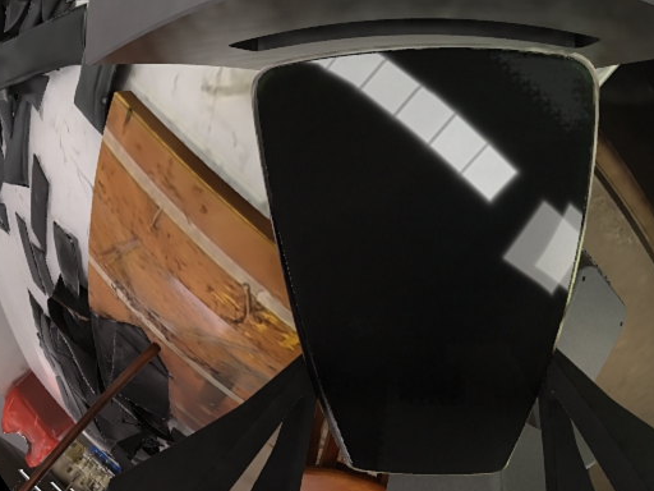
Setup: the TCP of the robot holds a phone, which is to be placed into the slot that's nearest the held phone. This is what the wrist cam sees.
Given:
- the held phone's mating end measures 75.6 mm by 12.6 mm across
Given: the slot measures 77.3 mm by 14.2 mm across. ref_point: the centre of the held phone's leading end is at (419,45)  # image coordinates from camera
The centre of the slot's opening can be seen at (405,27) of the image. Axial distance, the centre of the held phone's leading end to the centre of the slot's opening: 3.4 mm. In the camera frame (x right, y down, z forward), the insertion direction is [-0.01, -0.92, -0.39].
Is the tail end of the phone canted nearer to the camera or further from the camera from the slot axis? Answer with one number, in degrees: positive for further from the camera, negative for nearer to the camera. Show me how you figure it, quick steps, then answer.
If it were straight, the phone would be seen about 79° from end-on
It's seen about 80° from end-on
Its tail end leans 80 - 79 = 1° further from the camera, so its leading end points nearer to the camera
Answer: +1
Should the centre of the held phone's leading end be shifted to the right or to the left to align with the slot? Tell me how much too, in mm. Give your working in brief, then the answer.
Leading end at (419,45), slot at (405,27)
Gap along the axis ≈ 3.4 mm
Pushed straight in, it lands at (419,30)
Its miss has a component of 13.3 px to the right
Scale that way ≈ 4.91 px/mm
Offset = 13.3 / 4.91 = 2.7 mm
Answer: Left, 2.7 mm
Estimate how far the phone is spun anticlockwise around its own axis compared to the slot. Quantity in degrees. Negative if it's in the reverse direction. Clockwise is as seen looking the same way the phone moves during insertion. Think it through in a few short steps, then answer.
Across its leading end, its midline runs from (265,66) to (578,53)
Matched to the slot, that would run from (268,66) to (580,52)
So it's rolled about 2° clockwise
Answer: -2
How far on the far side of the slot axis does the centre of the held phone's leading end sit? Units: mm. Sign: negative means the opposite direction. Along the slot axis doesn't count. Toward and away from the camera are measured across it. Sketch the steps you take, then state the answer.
Leading end at (419,45), slot at (405,27)
Gap along the axis ≈ 3.4 mm
Pushed straight in, it lands at (419,30)
Its miss has a component of 2.8 px further from the camera
Scale that way ≈ 1.12 px/mm
Offset = 2.8 / 1.12 = 2.5 mm
Answer: +2.5
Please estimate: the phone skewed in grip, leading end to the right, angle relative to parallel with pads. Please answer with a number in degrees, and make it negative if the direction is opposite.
0
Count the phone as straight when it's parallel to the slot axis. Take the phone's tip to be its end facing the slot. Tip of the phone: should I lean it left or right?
Right.
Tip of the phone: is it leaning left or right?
Left.
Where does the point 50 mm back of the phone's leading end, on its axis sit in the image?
(427,261)
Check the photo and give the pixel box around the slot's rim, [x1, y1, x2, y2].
[223, 39, 605, 52]
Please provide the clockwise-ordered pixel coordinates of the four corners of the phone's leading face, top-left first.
(252,64), (590,50), (567,55), (276,67)
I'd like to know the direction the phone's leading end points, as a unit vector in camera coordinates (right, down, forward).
[-0.06, -0.91, -0.40]
